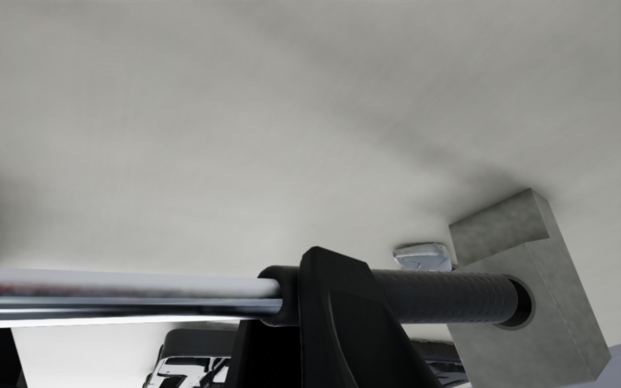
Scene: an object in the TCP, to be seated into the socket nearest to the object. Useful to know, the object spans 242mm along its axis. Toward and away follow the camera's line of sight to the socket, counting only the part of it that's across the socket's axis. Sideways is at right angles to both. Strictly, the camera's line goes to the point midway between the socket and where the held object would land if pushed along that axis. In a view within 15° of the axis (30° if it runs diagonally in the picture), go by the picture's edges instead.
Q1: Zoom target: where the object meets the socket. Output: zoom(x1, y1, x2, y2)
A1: zoom(360, 188, 560, 388)
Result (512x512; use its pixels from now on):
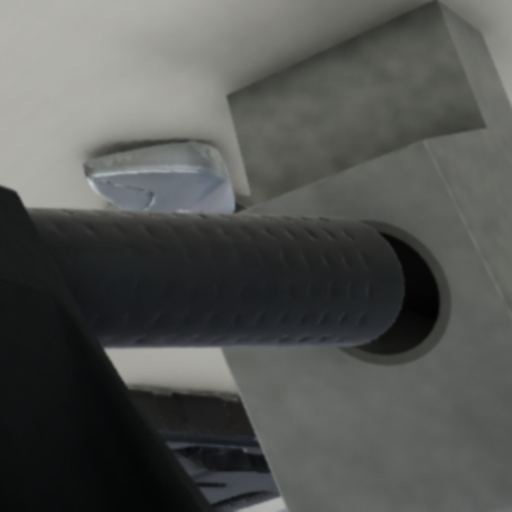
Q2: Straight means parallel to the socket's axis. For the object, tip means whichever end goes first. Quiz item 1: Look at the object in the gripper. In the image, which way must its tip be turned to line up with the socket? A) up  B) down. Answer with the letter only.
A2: A
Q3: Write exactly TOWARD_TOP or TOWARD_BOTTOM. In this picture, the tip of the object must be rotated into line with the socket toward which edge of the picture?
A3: TOWARD_TOP
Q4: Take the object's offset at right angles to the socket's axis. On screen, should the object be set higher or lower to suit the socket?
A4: lower
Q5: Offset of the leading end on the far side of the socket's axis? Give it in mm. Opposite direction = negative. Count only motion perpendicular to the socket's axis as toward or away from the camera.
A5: -3.2
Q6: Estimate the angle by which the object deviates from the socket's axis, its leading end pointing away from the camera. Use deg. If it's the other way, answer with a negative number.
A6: 0
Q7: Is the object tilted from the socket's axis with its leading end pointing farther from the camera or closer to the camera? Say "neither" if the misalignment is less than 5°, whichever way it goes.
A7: neither
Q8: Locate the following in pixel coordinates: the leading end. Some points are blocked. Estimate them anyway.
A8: (344, 280)
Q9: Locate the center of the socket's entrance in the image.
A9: (373, 292)
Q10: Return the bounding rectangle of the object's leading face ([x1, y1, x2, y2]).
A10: [286, 218, 407, 344]
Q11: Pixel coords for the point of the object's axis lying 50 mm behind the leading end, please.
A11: (192, 278)
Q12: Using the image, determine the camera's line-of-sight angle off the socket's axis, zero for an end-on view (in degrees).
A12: 22°
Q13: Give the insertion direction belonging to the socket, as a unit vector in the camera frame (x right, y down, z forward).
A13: [0.68, 0.02, 0.74]
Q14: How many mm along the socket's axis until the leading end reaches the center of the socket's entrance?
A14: 17.2 mm
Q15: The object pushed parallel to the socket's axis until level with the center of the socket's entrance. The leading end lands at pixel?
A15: (377, 267)
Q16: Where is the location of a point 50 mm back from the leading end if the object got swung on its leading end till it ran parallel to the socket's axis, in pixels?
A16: (218, 331)
